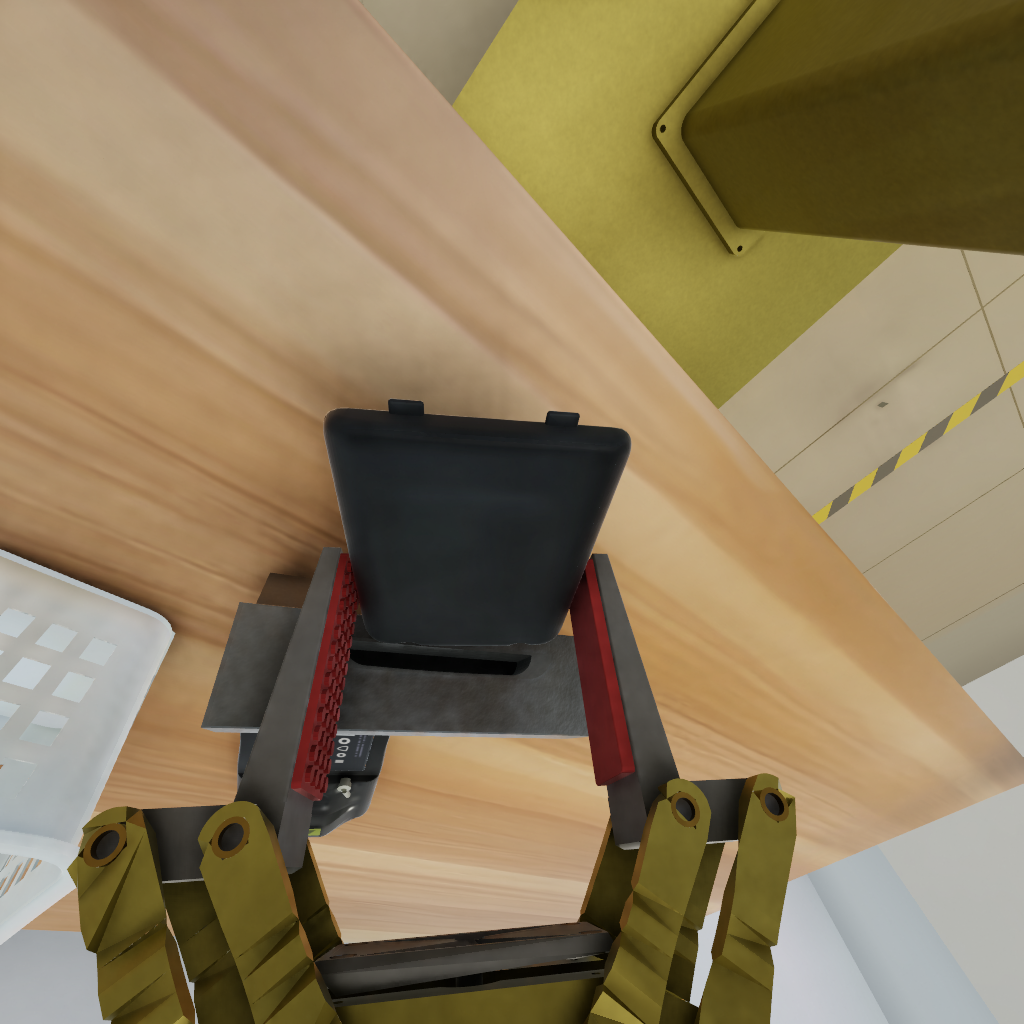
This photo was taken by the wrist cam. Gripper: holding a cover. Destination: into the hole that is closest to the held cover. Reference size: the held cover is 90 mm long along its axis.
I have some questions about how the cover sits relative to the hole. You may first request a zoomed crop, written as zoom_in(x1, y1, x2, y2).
zoom_in(260, 270, 850, 860)
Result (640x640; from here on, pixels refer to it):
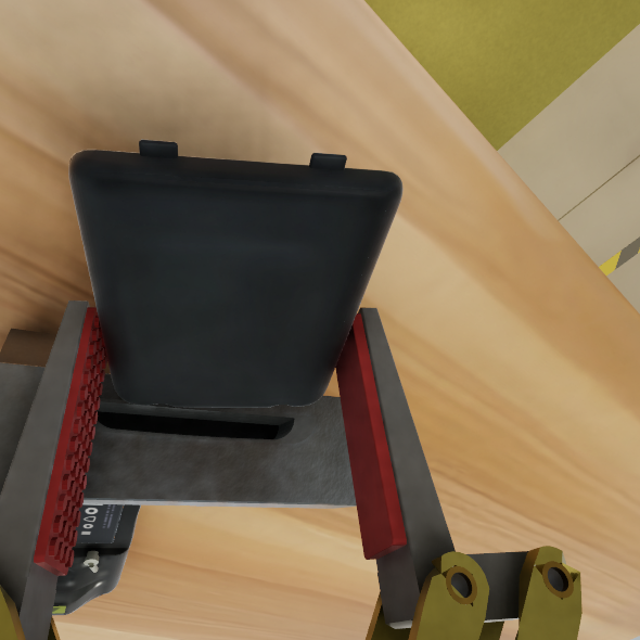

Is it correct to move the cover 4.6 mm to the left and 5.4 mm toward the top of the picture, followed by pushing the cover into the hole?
No. That move goes the wrong way. Tilt the cover's rear end 13.5° to the right and 15.3° toward the bottom of the picture, pivoting on its leading end. Move the cover 4.6 mm to the left and 5.4 mm toward the bottom of the picture. Then slide it straight in.
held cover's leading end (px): x=222, y=400
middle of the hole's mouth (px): x=199, y=422
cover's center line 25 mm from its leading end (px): x=226, y=355
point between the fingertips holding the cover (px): x=227, y=314
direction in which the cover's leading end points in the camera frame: [-0.12, 0.70, 0.71]
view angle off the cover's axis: 28.6°
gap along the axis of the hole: 9.6 mm
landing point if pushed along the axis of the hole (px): x=213, y=407
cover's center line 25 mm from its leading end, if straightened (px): x=247, y=380
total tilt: 20.6°
